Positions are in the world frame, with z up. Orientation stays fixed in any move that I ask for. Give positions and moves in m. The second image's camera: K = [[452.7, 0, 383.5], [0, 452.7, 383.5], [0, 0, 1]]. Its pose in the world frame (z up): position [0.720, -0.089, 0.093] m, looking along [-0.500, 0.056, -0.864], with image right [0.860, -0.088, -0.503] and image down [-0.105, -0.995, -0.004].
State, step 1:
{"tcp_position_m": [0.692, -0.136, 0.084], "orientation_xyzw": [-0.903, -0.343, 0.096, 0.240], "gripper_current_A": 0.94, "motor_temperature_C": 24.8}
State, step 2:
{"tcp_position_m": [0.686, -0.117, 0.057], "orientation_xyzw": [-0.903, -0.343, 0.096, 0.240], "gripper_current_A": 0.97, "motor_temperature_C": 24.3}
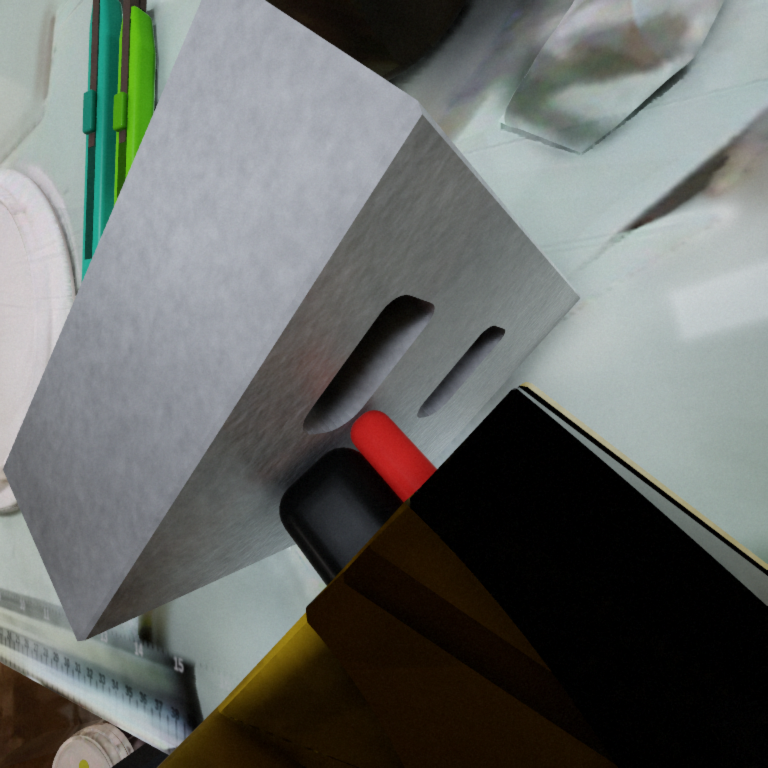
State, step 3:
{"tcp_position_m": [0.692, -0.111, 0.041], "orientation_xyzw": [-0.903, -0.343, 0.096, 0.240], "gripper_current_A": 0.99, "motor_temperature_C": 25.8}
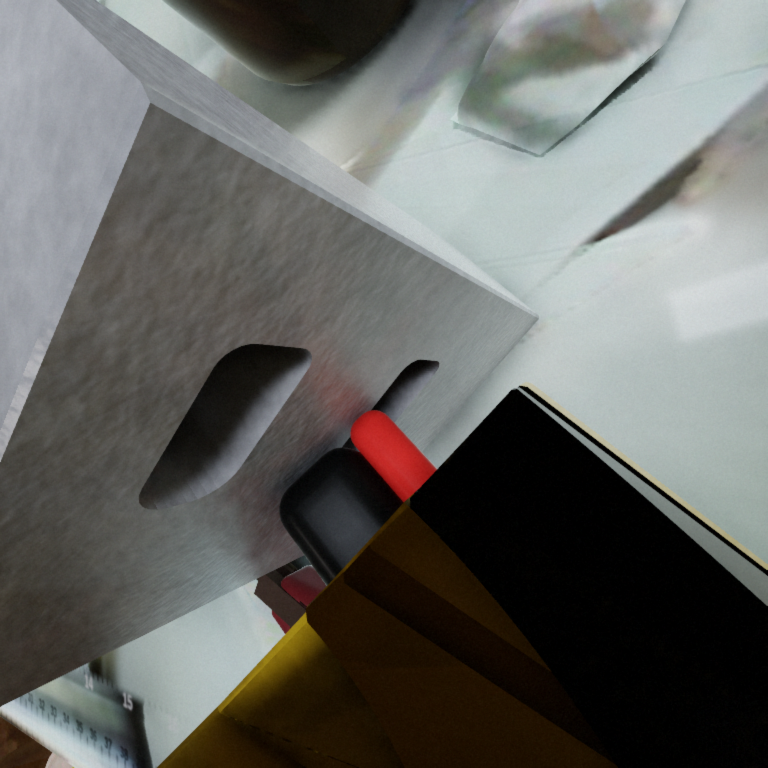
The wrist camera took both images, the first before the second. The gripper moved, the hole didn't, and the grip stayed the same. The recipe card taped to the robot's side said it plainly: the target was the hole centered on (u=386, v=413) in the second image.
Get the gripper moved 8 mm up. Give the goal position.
[0.692, -0.111, 0.049]

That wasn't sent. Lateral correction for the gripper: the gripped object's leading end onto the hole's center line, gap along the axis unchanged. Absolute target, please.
[0.697, -0.106, 0.032]
